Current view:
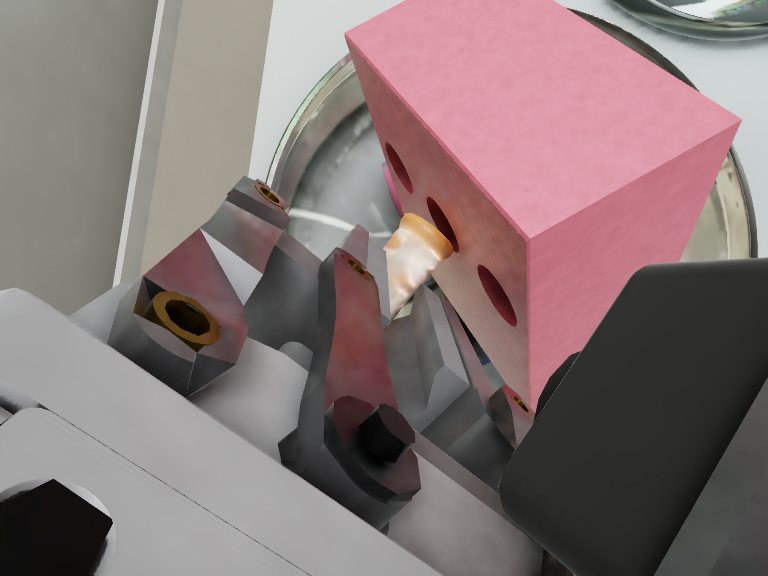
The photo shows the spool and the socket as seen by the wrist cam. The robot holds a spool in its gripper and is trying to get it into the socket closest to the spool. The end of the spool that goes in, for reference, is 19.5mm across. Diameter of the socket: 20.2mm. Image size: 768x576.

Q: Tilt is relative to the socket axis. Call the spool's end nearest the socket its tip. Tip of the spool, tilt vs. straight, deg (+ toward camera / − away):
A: -3.7°
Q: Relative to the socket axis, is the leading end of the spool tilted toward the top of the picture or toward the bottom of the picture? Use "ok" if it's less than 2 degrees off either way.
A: Up
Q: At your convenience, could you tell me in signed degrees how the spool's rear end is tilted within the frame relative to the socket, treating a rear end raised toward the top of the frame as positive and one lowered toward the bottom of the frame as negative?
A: -21.3°
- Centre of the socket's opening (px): (442, 225)
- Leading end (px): (430, 232)
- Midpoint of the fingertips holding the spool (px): (381, 293)
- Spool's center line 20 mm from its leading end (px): (390, 280)
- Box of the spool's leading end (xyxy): [406, 211, 454, 251]
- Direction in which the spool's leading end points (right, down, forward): [0.63, -0.77, 0.08]
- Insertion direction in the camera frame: [0.87, -0.49, 0.04]
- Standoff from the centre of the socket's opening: 0.005 m
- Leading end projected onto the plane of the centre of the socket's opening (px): (442, 225)
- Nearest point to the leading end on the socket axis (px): (430, 231)
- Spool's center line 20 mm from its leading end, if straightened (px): (375, 262)
